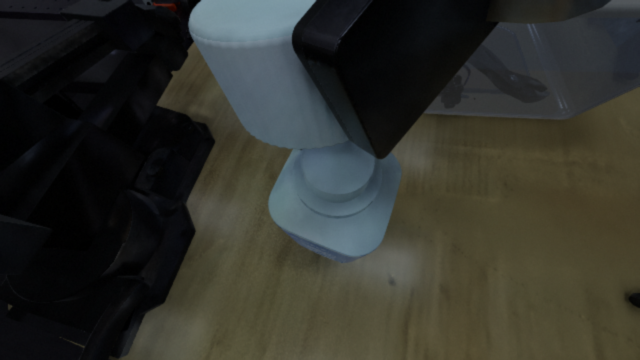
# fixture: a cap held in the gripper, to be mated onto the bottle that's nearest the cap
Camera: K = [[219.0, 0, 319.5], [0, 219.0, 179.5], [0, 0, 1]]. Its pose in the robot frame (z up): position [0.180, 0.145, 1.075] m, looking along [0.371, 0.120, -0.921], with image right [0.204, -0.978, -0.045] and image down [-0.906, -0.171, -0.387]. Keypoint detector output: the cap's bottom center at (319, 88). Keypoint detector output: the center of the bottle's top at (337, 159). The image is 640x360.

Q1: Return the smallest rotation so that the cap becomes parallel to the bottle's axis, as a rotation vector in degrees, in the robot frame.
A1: [10, -10, 0]
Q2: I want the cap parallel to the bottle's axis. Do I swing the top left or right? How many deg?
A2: right, 8 degrees
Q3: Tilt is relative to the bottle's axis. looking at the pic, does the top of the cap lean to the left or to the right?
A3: left
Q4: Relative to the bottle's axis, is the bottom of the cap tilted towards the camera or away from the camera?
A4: towards
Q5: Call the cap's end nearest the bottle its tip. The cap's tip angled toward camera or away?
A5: toward
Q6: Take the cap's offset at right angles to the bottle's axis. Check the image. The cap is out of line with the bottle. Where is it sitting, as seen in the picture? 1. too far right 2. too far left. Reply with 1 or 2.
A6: 2
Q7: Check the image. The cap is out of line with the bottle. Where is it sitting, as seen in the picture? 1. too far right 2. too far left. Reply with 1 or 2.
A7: 2
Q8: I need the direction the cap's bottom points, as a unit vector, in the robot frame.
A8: [-0.18, -0.17, -0.97]
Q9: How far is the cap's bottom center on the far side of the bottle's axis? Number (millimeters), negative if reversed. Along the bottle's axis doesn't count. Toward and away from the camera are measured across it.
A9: +2
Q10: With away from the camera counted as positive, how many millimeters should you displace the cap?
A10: -2 mm
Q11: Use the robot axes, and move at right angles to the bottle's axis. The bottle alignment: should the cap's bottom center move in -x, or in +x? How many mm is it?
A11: -x, 1 mm
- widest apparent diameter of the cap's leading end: 171 px
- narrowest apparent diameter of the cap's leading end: 98 px
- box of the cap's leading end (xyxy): [240, 46, 407, 150]
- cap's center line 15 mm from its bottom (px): (304, 16)
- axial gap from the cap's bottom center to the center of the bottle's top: 34 mm
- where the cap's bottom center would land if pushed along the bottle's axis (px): (323, 155)
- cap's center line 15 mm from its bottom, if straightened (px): (315, 24)
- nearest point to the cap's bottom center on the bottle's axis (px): (341, 93)
